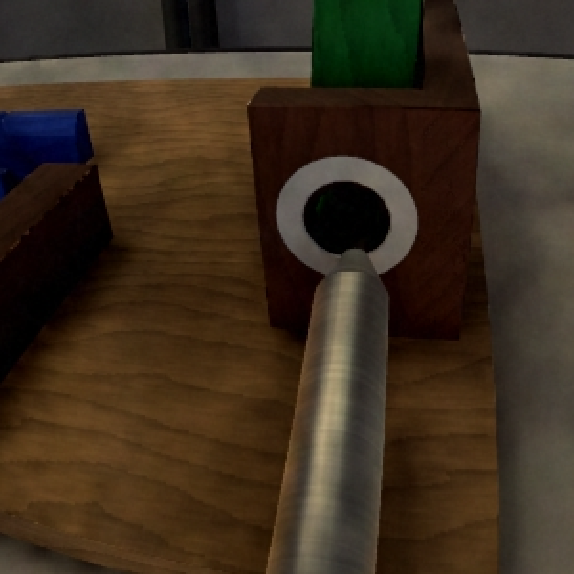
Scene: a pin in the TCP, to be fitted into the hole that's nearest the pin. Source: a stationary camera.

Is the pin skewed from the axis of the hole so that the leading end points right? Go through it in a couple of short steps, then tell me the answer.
Leading end at x=355, y=258
30 mm back along its center line: x=335, y=456
If it were straight, that would be at x=317, y=442
The difference has a component of 21.2 px right
At about 10.66 px/mm, that's 21.2 / 10.66 = 2.0 mm
Its rear end leans asin(2.0 / 30) = 4° that way, so its leading end points left
So: No
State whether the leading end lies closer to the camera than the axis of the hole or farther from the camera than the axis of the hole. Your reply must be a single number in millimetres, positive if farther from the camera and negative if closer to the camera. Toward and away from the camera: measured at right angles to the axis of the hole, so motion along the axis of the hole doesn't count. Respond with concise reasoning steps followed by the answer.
Leading end at x=355, y=258, hole at x=346, y=220
Gap along the axis ≈ 11.5 mm
Pushed straight in, it lands at x=363, y=212
Its miss has a component of 10.9 px closer to the camera
Scale that way ≈ 5.81 px/mm
Offset = 10.9 / 5.81 = 1.9 mm
So: -1.9
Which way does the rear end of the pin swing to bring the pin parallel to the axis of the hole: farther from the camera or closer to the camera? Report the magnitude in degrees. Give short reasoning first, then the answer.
Leading end at x=355, y=258
30 mm back along its center line: x=335, y=456
If it were straight, that would be at x=317, y=442
The difference has a component of 11.5 px farther from the camera
At about 6.2 px/mm, that's 11.5 / 6.2 = 1.9 mm
Its rear end leans asin(1.9 / 30) = 4° that way, so its leading end points closer to the camera
So: Closer, 4 degrees
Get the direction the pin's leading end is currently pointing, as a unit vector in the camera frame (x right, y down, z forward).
[0.15, -0.54, 0.83]
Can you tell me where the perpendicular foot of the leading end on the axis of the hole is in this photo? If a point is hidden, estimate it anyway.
x=335, y=265
